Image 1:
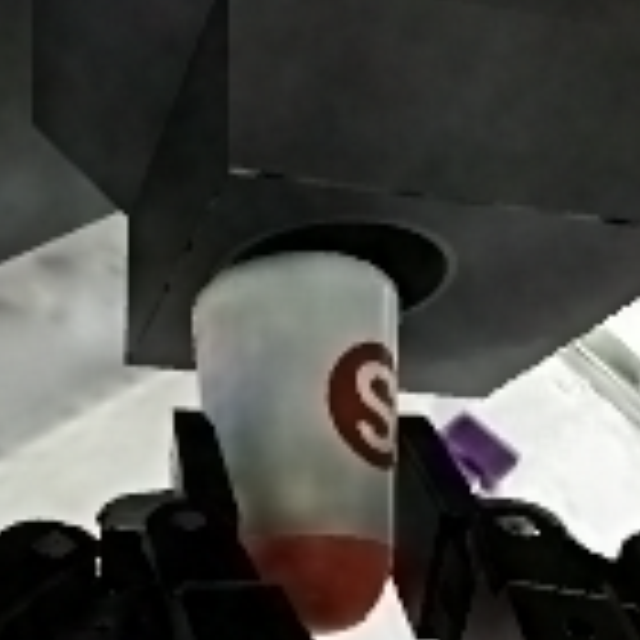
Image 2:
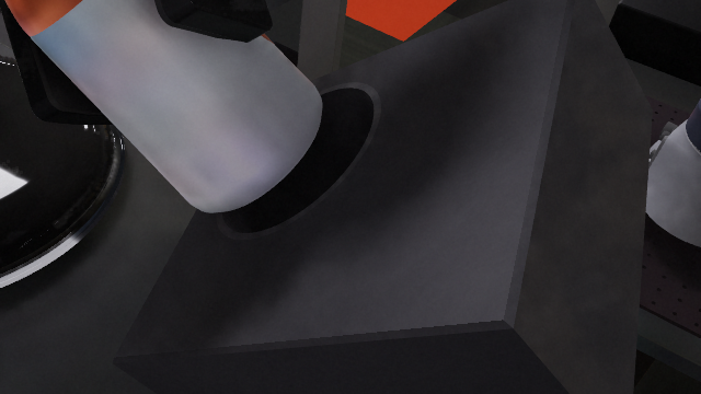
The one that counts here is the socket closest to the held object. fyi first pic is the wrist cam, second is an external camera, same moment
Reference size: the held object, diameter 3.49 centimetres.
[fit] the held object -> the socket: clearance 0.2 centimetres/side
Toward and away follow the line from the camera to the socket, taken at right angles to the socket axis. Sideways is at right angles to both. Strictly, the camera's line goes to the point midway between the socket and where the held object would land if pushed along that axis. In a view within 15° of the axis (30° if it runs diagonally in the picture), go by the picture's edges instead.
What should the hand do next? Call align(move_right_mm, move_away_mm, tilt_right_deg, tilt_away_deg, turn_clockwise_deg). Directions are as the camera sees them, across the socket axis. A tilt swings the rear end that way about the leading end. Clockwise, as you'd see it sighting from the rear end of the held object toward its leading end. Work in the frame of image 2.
align(4.5, -5.3, 0, 1, 0)
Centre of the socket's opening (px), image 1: (329, 281)
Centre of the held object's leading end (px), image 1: (292, 293)
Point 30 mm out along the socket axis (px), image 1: (333, 443)
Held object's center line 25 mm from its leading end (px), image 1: (297, 430)
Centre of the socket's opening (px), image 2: (294, 156)
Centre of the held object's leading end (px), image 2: (262, 154)
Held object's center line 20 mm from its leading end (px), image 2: (195, 85)
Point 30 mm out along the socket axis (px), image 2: (192, 47)
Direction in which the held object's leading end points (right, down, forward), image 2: [0.57, 0.63, 0.53]
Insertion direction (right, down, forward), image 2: [0.58, 0.63, 0.51]
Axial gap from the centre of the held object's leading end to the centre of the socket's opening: 3.1 mm
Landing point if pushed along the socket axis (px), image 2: (271, 164)
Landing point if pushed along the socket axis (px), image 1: (292, 277)

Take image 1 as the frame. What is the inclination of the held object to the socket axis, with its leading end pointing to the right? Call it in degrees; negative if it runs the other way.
-1

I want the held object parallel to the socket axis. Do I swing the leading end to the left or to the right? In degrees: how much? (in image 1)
1° right

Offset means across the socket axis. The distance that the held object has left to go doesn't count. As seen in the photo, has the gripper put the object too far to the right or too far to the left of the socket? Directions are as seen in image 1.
It has put it too far to the left.

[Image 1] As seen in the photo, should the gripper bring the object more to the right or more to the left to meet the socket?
It should bring it more to the right.
